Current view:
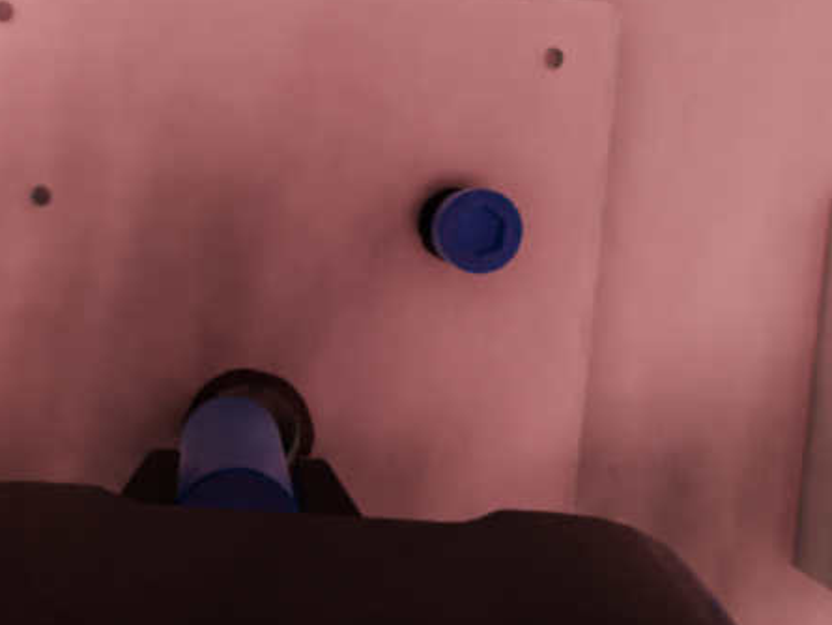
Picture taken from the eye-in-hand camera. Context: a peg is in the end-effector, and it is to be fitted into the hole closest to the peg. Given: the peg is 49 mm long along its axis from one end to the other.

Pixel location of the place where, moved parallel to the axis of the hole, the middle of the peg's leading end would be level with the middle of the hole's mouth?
(230, 435)
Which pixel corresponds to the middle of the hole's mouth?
(248, 435)
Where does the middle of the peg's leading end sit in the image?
(230, 442)
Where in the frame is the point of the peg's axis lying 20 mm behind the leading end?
(232, 472)
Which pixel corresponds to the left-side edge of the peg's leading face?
(180, 443)
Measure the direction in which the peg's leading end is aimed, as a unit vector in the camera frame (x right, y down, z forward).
[-0.05, -0.09, 1.00]
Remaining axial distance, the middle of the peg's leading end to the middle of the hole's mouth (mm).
Unclear from nearly end-on: roughly 3 to 25 mm. A look from the side would settle it.
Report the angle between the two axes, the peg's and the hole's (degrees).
1
